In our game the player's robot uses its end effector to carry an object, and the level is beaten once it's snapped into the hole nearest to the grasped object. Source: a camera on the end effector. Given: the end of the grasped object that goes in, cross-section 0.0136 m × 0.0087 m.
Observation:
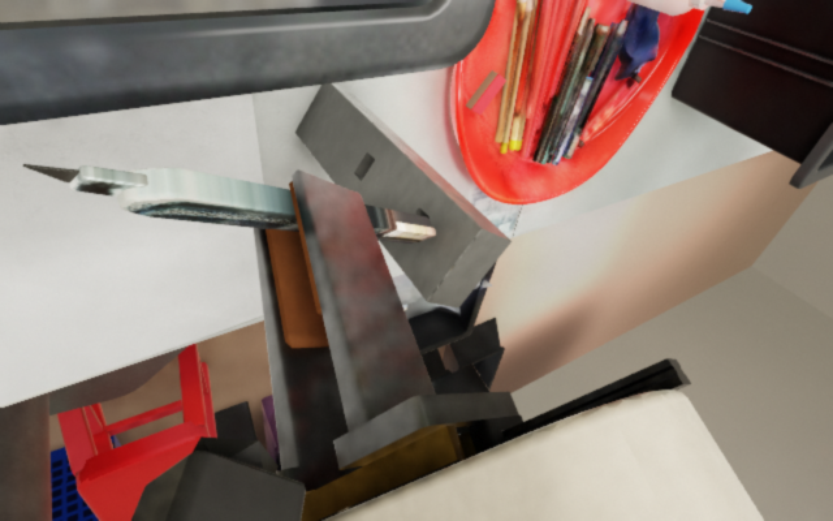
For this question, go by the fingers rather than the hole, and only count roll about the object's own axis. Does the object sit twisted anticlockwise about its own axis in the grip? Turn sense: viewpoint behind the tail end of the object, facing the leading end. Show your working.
Across its leading end, its midline runs from (421,223) to (425,240)
Square in the fingers, that would run from (419,224) to (427,239)
So it's rolled about 15° clockwise
Answer: no

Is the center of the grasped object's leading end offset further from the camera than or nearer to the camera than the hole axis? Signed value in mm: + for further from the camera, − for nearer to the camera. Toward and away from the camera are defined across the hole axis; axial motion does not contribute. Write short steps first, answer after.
Leading end at (423,231), hole at (416,224)
Gap along the axis ≈ 2.2 mm
Pushed straight in, it lands at (426,232)
Its miss has a component of 12.9 px nearer to the camera
Scale that way ≈ 1.54 px/mm
Offset = 12.9 / 1.54 = 8.4 mm
Answer: -8.4

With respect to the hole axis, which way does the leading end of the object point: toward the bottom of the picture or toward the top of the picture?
up

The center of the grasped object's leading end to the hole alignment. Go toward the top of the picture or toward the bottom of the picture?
up

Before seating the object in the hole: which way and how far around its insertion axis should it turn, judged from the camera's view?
counterclockwise 33°

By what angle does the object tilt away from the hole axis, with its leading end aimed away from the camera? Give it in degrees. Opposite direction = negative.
8

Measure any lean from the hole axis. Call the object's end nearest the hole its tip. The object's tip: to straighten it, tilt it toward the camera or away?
Toward, by 8°.

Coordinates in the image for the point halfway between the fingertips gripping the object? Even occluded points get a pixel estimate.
(307,207)

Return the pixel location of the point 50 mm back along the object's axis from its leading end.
(346,220)

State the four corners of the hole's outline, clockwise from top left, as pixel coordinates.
(419,206), (429,217), (412,241), (402,230)

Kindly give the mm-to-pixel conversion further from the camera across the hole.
1.5

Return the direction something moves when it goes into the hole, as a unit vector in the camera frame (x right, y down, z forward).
[0.65, 0.18, 0.73]

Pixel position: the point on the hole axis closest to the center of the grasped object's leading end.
(413,222)

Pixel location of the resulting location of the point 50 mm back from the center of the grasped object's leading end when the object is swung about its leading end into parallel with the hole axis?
(339,201)
